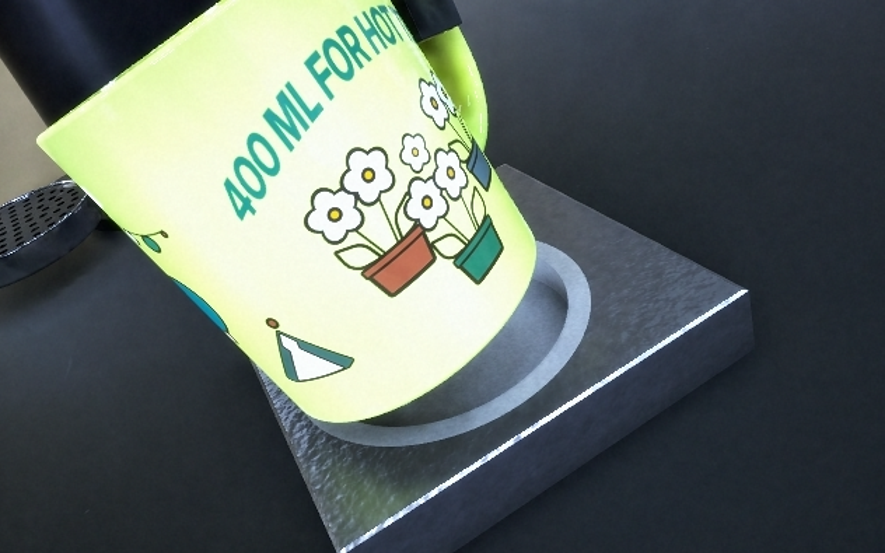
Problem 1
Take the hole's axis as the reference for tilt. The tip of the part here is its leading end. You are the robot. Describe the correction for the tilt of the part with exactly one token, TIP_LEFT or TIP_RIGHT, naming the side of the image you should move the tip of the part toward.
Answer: TIP_LEFT
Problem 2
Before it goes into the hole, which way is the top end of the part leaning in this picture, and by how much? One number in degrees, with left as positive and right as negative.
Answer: 13°
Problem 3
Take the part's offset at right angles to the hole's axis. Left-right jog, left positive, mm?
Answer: -5.4 mm
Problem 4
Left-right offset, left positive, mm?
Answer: 5.4 mm
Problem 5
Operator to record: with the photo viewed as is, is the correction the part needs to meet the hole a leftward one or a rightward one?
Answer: Rightward
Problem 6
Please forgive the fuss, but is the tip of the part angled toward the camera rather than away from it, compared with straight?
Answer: Yes
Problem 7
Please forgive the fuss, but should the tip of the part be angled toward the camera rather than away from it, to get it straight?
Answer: No
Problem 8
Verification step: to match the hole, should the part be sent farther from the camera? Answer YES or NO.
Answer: YES
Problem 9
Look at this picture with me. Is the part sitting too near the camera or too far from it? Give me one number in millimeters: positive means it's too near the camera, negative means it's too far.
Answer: +11.8 mm
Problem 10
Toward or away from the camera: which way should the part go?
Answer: Away from the camera
